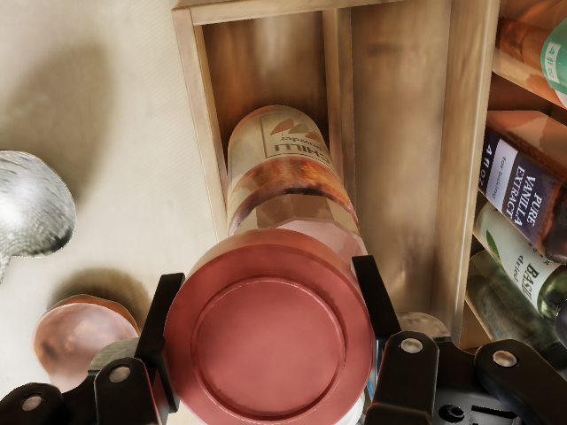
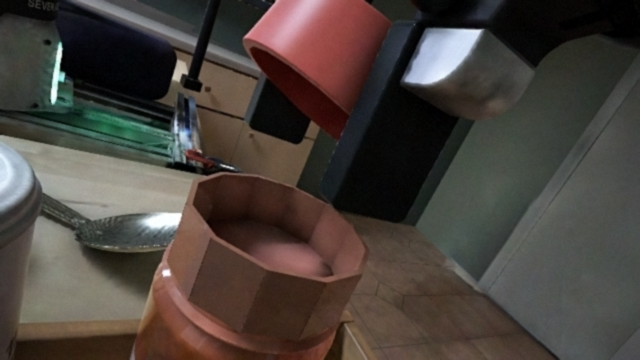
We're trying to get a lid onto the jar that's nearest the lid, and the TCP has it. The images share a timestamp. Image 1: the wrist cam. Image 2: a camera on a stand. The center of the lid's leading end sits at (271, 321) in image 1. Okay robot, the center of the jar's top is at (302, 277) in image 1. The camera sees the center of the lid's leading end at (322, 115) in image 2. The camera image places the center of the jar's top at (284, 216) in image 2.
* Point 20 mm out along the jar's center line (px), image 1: (310, 316)
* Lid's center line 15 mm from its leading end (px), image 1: (269, 342)
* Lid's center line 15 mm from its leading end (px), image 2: (357, 74)
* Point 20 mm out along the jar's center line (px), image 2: (313, 148)
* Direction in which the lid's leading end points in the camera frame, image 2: [-0.64, 0.77, 0.01]
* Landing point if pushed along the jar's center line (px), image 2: (287, 197)
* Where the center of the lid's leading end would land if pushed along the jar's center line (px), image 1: (265, 268)

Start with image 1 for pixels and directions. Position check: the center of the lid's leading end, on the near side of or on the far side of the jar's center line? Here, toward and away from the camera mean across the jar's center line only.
Near side

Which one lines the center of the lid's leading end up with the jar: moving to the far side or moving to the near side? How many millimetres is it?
6 mm to the far side

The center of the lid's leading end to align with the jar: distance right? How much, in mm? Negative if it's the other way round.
12

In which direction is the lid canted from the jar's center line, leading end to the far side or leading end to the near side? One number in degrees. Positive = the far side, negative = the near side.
22

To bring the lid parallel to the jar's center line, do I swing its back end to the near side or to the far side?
Far side

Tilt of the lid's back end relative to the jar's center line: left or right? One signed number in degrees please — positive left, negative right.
3
